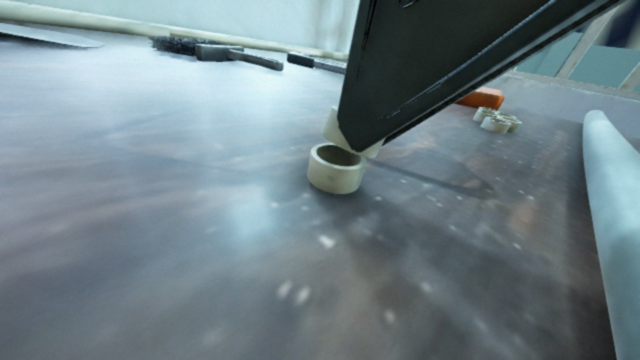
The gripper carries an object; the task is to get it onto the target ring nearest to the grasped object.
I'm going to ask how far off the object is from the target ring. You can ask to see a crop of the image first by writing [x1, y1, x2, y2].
[280, 70, 410, 200]
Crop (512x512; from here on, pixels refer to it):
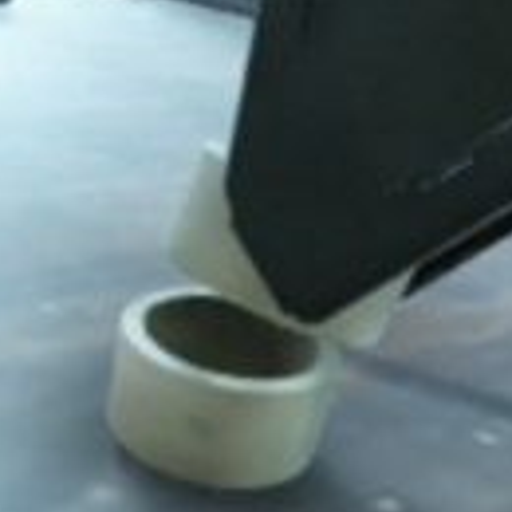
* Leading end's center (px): (268, 293)
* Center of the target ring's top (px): (232, 334)
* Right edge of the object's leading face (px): (374, 340)
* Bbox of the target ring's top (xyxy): [120, 286, 341, 392]
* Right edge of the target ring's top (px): (342, 359)
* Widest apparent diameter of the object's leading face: 234 px
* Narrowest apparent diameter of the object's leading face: 44 px
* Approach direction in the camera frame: [-0.16, 0.83, 0.53]
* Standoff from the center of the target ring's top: 0.005 m
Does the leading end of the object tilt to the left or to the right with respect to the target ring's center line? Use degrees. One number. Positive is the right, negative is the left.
-11
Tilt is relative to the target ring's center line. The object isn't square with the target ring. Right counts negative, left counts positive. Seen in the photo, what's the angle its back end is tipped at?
-11°
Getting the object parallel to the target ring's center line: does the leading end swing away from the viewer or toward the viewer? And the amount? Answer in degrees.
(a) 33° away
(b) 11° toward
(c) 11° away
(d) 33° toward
c
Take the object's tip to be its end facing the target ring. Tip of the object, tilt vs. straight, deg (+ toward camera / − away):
11°
